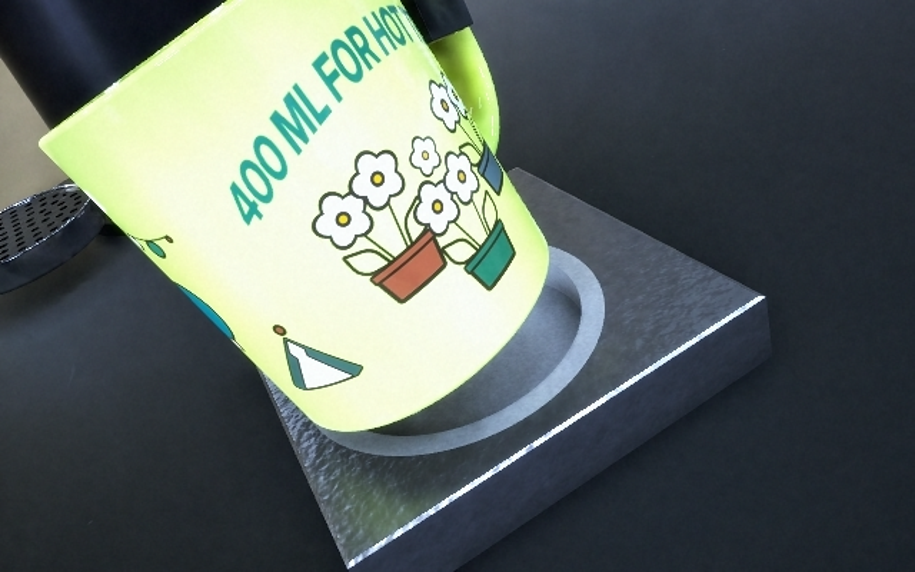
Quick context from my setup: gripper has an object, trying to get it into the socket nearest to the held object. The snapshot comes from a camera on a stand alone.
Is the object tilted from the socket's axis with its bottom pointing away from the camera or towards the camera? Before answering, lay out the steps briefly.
If it were straight, the object would be seen about 56° from end-on
It's seen about 63° from end-on
Its top leans 63 - 56 = 7° away from the camera, so its bottom points towards the camera
Answer: towards
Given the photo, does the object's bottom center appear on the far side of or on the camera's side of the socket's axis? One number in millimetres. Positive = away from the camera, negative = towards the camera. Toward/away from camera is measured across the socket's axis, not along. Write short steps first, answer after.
Bottom at (422, 318), socket at (448, 332)
Gap along the axis ≈ 16.8 mm
Pushed straight in, it lands at (440, 360)
Its miss has a component of 23.1 px towards the camera
Scale that way ≈ 1.96 px/mm
Offset = 23.1 / 1.96 = 11.8 mm
Answer: -11.8
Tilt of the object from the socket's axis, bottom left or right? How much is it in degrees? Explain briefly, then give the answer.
Bottom at (422, 318)
50 mm back along its center line: (315, 181)
If it were straight, that would be at (355, 167)
The difference has a component of 43.8 px left
At about 3.95 px/mm, that's 43.8 / 3.95 = 11.1 mm
Its top leans asin(11.1 / 50) = 13° that way, so its bottom points right
Answer: 13° right
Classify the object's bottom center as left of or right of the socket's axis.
left
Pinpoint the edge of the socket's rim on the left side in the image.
(323, 386)
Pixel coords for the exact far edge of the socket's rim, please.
(419, 269)
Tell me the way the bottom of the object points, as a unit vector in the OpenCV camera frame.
[0.53, 0.72, 0.45]
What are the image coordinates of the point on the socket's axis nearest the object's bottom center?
(430, 290)
